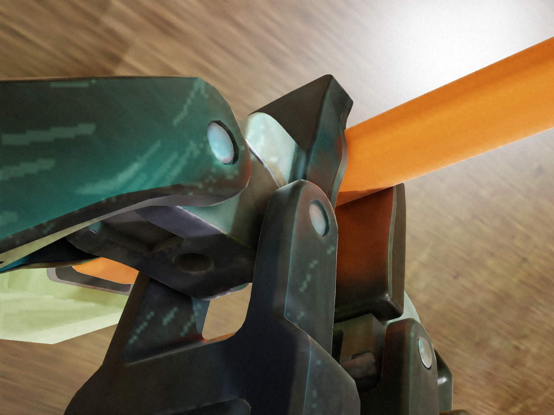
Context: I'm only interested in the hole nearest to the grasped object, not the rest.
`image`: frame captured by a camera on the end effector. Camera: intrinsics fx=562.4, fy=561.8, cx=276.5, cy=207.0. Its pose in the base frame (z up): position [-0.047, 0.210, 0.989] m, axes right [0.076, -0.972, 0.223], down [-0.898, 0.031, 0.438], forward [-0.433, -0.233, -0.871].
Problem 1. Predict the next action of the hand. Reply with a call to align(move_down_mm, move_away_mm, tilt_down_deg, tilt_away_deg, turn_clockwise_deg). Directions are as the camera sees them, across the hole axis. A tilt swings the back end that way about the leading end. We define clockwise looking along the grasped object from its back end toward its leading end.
align(0.2, 0.0, 0, -3, -1)
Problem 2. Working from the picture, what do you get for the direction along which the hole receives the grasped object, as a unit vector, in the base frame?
[-0.58, 0.64, -0.51]
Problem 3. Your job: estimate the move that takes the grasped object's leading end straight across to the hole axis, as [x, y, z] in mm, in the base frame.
[-0.2, 0.0, 0.1]
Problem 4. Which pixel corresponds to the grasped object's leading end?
(99, 268)
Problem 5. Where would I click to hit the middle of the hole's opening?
(95, 271)
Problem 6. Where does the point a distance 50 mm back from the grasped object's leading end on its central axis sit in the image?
(251, 206)
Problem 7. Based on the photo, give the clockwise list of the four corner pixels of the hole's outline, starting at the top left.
(57, 247), (131, 264), (130, 293), (54, 278)
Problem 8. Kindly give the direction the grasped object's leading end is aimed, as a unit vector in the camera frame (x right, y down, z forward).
[-0.81, 0.32, 0.49]
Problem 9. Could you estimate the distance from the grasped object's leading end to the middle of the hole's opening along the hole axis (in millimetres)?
1.6 mm
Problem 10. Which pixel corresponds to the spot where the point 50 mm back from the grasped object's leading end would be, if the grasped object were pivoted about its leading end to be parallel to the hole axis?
(243, 208)
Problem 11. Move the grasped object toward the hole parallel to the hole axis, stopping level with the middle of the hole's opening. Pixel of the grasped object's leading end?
(95, 270)
